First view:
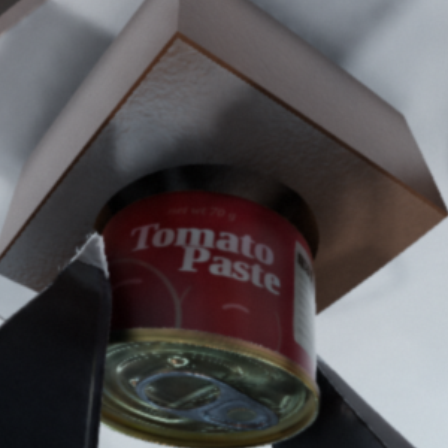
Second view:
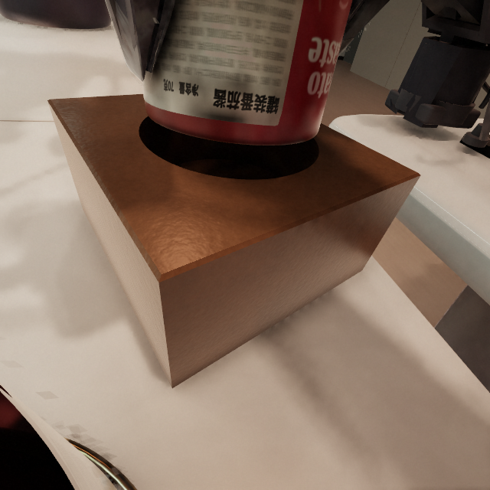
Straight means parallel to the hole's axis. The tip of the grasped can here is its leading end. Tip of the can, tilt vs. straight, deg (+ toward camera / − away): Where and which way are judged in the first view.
3°
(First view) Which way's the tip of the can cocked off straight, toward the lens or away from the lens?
Toward
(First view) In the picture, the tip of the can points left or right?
right
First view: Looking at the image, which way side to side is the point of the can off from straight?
Right
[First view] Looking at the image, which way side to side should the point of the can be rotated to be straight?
Left
